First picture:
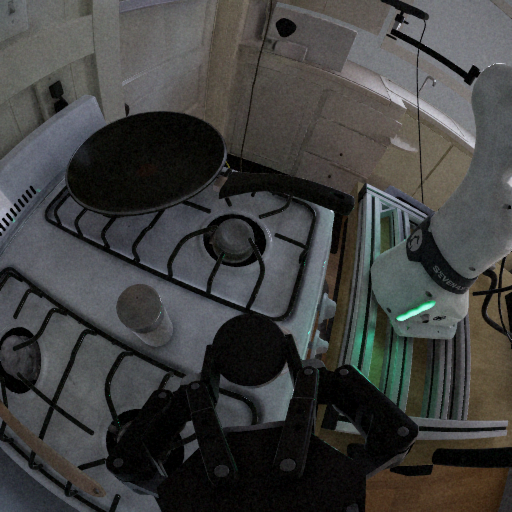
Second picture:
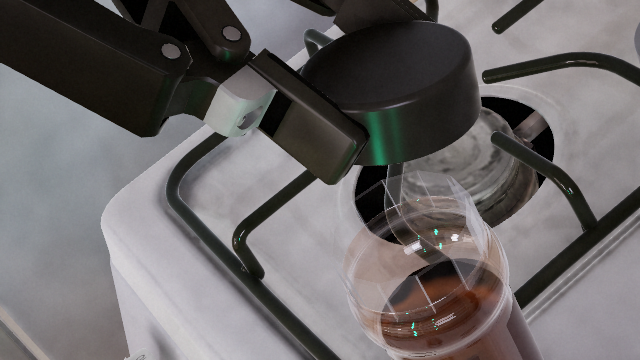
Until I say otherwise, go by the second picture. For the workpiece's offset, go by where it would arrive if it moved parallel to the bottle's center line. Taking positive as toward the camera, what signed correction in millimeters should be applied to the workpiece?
+22.4 mm

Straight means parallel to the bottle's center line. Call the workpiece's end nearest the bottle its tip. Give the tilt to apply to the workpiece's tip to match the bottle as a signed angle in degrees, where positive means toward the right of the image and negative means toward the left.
+12°

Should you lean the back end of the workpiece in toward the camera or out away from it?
toward

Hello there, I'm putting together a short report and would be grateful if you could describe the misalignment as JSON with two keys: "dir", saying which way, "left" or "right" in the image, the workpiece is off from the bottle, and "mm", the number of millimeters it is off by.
{"dir": "right", "mm": 13.6}

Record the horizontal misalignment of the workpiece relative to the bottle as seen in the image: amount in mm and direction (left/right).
13.6 mm right
